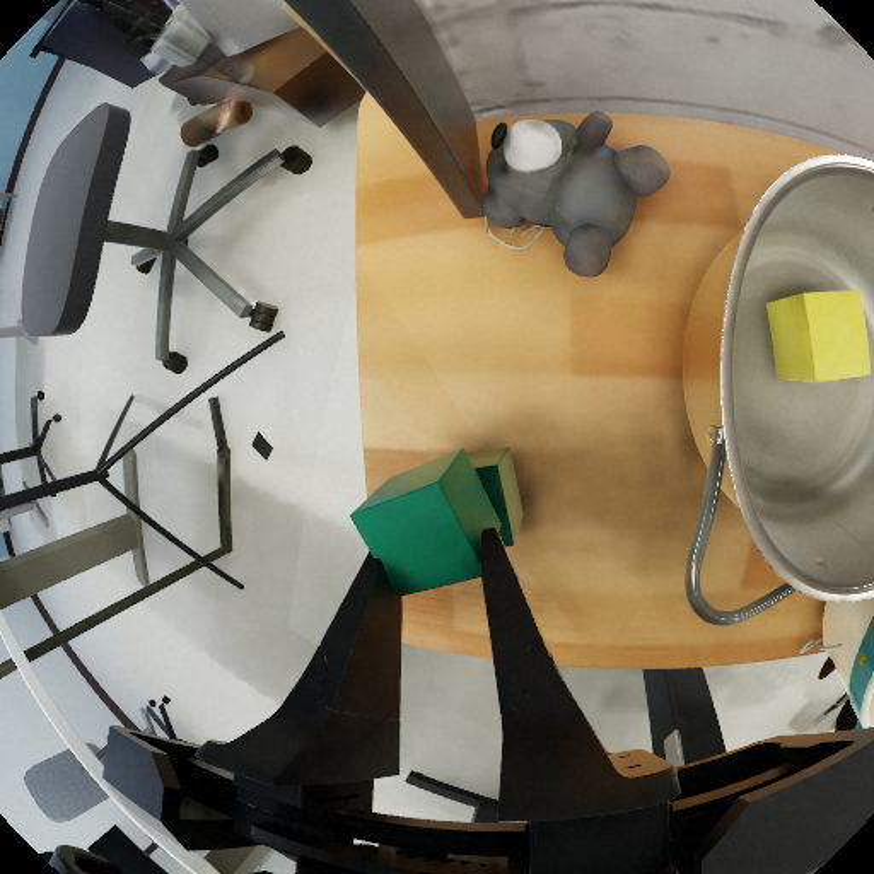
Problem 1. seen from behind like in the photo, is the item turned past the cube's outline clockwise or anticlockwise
anticlockwise

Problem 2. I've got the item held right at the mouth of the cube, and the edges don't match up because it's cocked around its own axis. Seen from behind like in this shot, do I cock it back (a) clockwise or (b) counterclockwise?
a

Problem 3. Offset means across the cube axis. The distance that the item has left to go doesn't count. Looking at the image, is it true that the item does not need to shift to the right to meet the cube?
No

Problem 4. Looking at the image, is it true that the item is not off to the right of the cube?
Yes

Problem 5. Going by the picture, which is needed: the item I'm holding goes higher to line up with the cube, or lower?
lower

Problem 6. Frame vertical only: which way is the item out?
Toward the top

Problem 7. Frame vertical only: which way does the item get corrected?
Toward the bottom

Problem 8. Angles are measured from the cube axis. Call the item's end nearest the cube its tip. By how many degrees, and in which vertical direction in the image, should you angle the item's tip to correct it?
5° down

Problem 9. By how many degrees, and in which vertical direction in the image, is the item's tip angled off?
5° up

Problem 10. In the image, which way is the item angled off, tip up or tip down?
Tip up

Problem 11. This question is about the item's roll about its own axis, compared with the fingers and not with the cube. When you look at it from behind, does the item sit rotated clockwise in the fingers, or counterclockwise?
counterclockwise

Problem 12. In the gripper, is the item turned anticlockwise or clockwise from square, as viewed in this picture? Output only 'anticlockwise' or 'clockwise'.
anticlockwise

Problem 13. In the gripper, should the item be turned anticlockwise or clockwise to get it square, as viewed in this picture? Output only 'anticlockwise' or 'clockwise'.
clockwise

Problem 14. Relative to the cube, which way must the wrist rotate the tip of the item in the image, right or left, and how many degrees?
Right, 2 degrees

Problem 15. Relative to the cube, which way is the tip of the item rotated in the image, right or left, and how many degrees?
Left, 2 degrees
